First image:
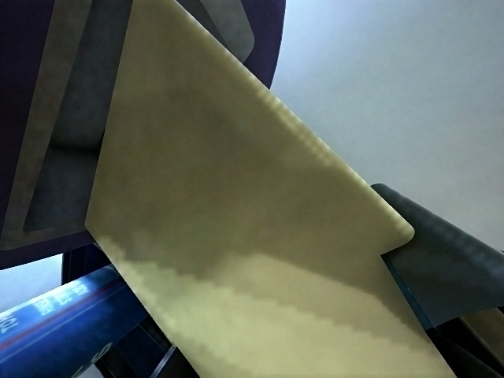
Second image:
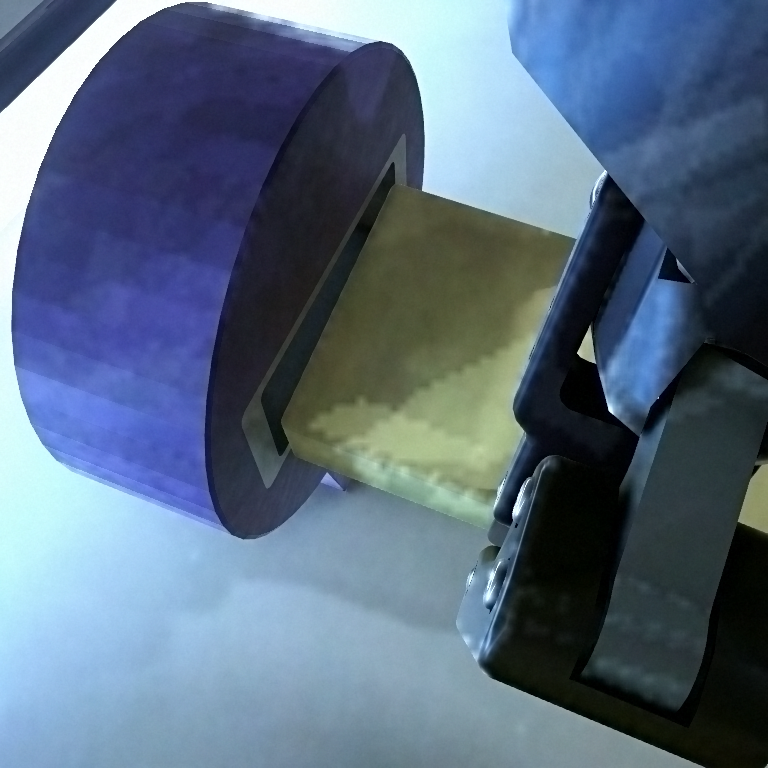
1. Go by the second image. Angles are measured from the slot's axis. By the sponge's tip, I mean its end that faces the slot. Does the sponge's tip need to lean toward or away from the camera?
It needs to lean away from the camera.

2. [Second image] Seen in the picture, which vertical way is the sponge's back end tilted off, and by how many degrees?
Down, 2°

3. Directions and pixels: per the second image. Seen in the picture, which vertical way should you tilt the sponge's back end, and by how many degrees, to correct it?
Up, 2°

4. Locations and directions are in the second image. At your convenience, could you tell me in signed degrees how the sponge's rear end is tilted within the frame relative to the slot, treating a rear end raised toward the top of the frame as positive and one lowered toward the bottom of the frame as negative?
-2°

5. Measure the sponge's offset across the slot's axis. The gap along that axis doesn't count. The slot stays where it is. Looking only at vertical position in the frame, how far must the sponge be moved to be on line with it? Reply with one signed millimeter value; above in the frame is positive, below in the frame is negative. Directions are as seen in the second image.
+2.4 mm

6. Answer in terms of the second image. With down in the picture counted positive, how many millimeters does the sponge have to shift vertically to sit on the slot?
-2.4 mm

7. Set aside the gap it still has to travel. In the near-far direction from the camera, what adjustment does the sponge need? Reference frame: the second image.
Move it nearer the camera.

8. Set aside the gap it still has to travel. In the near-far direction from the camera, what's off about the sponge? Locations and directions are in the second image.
It's too far from the camera.

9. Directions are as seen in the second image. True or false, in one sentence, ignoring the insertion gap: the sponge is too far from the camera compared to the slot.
True, it is too far from the camera.
